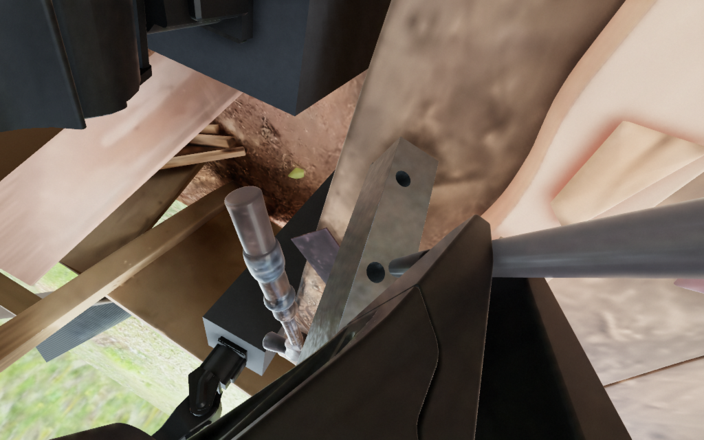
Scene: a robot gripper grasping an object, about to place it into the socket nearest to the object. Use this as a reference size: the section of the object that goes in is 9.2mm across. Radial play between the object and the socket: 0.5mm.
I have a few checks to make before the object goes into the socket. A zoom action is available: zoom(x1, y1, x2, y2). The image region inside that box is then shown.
zoom(310, 220, 410, 320)
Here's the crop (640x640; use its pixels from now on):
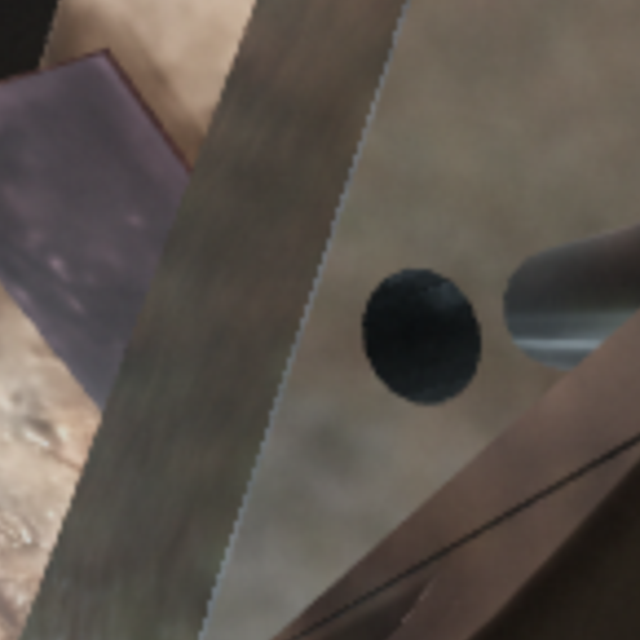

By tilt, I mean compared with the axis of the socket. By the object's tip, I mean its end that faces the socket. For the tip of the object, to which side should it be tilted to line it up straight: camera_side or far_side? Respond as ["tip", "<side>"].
["tip", "camera_side"]

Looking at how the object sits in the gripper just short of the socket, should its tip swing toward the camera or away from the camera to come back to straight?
Its tip should swing 20° toward the camera.

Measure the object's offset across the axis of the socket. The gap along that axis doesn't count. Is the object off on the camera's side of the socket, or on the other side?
the other side

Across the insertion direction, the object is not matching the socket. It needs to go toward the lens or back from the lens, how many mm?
Toward the lens, 3 mm.

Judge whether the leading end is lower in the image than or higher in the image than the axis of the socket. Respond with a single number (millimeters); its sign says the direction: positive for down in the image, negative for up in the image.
1

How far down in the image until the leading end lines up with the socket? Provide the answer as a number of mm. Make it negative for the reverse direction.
-1

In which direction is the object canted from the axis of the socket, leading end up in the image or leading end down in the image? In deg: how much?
up, 3°
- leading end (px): [556, 308]
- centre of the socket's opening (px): [422, 336]
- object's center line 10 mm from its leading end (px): [596, 304]
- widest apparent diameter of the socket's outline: 140 px
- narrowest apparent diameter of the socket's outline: 116 px
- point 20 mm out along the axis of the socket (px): [570, 286]
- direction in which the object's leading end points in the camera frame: [-0.12, 0.18, 0.98]
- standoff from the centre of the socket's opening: 13 mm
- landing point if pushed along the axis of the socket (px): [461, 339]
